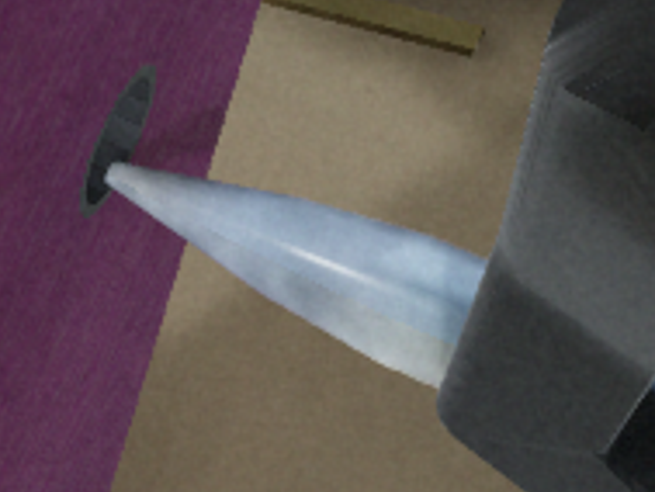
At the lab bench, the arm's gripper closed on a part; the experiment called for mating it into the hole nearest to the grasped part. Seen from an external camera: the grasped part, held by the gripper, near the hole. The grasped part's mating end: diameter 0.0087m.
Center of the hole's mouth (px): (118, 140)
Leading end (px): (111, 172)
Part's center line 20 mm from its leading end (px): (378, 286)
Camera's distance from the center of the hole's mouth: 16.3 cm
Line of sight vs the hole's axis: 76.3°
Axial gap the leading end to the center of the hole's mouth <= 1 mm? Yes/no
Yes
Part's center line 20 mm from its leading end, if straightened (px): (381, 294)
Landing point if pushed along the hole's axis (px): (106, 170)
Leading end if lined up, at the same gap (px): (123, 143)
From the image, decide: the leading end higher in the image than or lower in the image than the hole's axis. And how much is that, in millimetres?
Lower, 2.1 mm
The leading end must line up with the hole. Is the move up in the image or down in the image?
Up
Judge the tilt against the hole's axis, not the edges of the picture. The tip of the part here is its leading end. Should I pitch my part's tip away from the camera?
No.
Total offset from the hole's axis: 2.1 mm
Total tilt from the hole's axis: 7.0°
